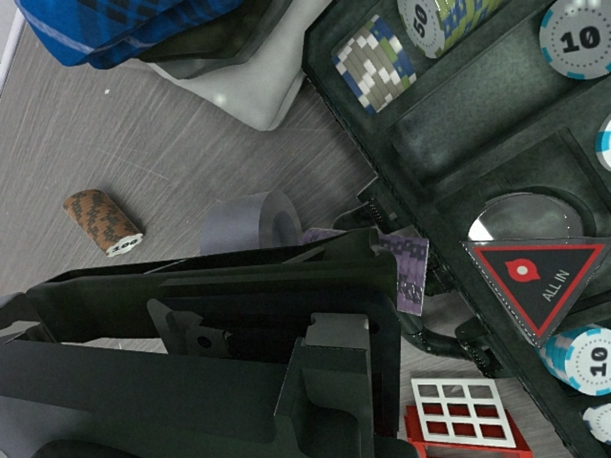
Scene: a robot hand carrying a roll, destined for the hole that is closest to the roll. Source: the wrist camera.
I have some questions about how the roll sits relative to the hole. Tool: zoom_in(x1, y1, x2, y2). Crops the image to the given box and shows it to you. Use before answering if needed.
zoom_in(210, 140, 460, 390)
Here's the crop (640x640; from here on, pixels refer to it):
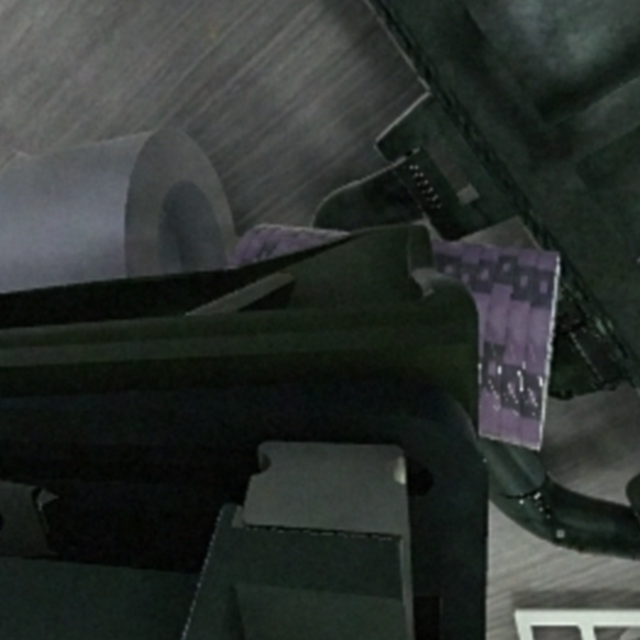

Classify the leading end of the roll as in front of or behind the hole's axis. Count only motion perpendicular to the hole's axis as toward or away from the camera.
Behind

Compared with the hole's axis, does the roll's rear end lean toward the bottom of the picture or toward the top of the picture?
Down

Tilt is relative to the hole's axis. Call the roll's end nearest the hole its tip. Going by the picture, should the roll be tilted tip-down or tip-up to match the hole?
tip-down

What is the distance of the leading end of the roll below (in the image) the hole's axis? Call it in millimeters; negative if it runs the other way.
10

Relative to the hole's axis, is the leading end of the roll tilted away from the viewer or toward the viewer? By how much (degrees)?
Away, 12°

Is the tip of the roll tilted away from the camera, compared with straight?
Yes

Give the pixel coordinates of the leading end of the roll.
(257, 299)

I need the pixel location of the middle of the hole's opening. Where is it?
(197, 265)

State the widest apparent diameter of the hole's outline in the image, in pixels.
175 px

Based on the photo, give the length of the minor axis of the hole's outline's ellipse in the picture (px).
68 px

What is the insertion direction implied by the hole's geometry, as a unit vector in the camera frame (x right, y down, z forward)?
[-0.94, 0.13, 0.30]

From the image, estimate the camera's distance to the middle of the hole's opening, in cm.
14.4 cm

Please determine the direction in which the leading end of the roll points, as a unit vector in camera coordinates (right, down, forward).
[-0.86, -0.08, 0.50]

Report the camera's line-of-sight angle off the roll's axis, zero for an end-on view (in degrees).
63°

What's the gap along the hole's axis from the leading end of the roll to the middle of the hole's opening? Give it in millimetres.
12 mm

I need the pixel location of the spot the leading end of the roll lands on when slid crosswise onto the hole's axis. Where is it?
(242, 259)

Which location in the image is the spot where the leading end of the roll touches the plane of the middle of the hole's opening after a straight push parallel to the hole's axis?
(215, 303)

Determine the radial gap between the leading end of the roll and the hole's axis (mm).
14 mm

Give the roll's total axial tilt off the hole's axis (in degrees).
17°
